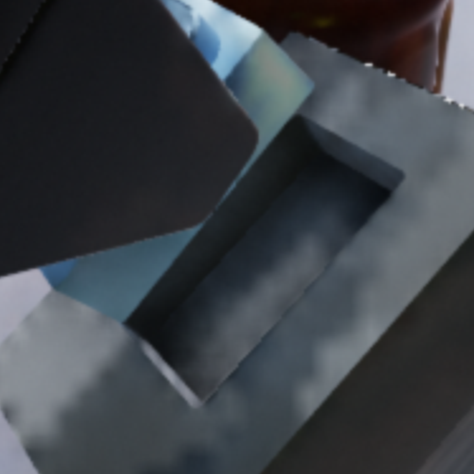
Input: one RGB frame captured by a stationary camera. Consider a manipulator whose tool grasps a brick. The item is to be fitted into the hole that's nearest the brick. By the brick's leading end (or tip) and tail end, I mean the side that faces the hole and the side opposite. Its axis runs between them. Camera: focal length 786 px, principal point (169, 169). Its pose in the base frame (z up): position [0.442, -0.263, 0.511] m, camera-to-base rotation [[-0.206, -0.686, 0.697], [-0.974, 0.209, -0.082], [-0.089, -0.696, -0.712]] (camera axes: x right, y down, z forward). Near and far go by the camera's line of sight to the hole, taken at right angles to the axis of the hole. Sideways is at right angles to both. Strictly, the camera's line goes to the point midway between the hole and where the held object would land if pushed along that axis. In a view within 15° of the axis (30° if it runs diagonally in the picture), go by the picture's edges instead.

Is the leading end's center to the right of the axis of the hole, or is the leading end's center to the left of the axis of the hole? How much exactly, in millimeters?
0.1 mm left
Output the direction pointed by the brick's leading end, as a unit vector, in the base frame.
[0.06, -0.55, -0.84]
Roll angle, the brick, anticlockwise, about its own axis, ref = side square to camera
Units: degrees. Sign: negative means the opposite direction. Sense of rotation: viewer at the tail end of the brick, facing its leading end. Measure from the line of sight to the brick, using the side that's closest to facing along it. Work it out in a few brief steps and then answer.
Across its leading end, its midline runs from (88, 281) to (270, 56)
Square to the camera, that would run from (93, 287) to (263, 53)
So it's rolled about 4° clockwise
Answer: -4
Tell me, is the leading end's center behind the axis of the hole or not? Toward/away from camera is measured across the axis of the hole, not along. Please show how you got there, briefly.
Leading end at (178, 170), hole at (251, 248)
Gap along the axis ≈ 12.0 mm
Pushed straight in, it lands at (227, 224)
Its miss has a component of 33.8 px away from the viewer
Scale that way ≈ 6.56 px/mm
Offset = 33.8 / 6.56 = 5.2 mm
Answer: yes
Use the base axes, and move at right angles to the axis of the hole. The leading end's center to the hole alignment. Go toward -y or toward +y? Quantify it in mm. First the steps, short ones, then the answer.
Move to the right ≈ 0.1 mm, along [0.30, -0.86, 0.41]
Move away from the viewer ≈ -5.1 mm, along [0.95, 0.27, -0.13]
y: 0.1 × -0.86 + -5.1 × 0.27 = -1.5 mm
Answer: 1.5 mm -y
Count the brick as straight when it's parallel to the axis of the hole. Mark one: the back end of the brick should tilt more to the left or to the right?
right
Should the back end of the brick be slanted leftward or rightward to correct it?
It should be slanted rightward.
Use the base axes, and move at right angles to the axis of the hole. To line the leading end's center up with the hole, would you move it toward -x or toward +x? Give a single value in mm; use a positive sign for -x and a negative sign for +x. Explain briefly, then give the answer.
Move to the right ≈ 0.1 mm, along [0.30, -0.86, 0.41]
Move away from the viewer ≈ -5.1 mm, along [0.95, 0.27, -0.13]
x: 0.1 × 0.3 + -5.1 × 0.95 = -4.8 mm
Answer: +4.8
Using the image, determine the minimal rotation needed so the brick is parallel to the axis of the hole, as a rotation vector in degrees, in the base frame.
[8, 3, -1]
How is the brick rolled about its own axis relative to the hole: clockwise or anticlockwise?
clockwise
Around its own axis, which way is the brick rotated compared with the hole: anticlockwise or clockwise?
clockwise
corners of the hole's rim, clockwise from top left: (296, 112), (408, 174), (196, 411), (111, 314)
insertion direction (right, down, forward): [0.50, 0.54, 0.68]
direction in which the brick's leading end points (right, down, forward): [0.60, 0.43, 0.68]
